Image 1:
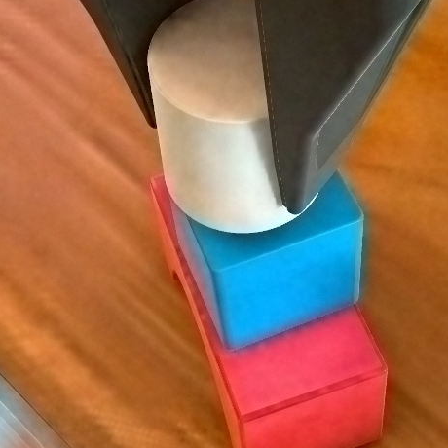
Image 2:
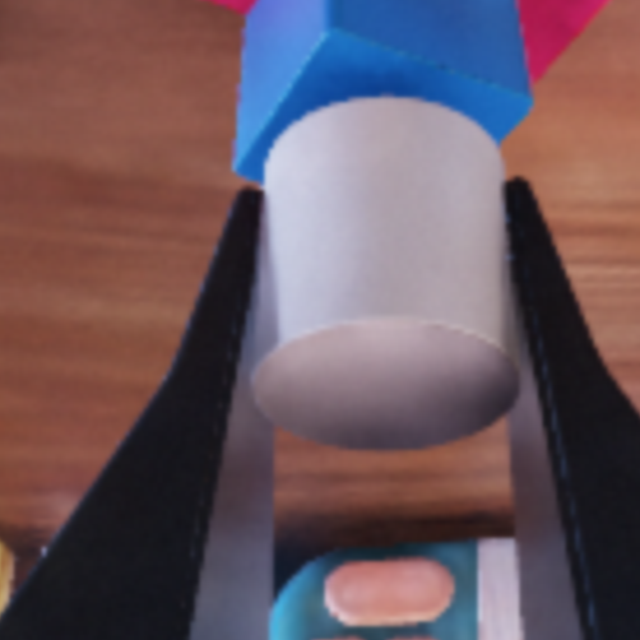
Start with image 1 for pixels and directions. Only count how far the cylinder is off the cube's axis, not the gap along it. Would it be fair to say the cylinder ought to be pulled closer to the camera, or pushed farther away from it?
pushed
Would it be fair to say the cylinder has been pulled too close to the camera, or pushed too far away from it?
pulled
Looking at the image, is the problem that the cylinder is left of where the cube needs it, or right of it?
It's left of it.
